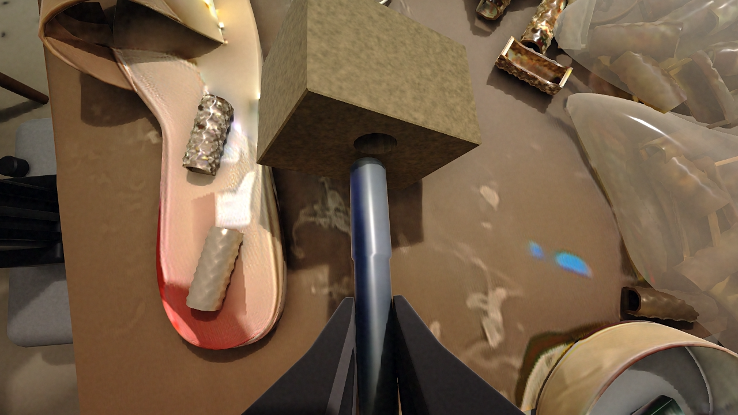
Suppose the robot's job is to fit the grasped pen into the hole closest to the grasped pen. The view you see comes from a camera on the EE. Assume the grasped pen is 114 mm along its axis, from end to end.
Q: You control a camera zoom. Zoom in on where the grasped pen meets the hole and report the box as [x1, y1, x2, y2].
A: [280, 80, 480, 280]
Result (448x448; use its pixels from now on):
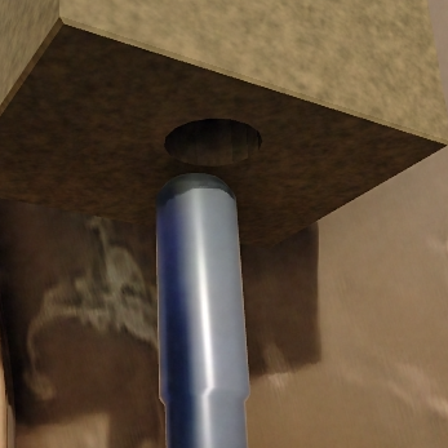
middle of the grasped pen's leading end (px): (195, 186)
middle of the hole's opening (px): (213, 143)
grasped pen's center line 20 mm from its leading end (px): (200, 303)
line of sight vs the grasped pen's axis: 62.8°
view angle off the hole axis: 60.9°
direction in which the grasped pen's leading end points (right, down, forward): [-0.04, -0.94, 0.34]
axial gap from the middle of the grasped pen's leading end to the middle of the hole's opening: 3 mm
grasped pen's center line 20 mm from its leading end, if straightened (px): (201, 304)
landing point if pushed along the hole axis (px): (194, 172)
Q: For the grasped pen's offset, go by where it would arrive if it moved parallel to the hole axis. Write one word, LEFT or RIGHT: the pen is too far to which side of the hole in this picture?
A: LEFT
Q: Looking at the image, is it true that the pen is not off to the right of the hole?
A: Yes
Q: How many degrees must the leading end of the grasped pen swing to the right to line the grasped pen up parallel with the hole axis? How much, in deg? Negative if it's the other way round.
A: -0.3
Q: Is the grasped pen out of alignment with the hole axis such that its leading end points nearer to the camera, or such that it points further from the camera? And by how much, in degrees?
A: 1.1° further
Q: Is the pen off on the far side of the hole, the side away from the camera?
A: Yes
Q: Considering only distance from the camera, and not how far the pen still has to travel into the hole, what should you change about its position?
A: Move it closer to the camera
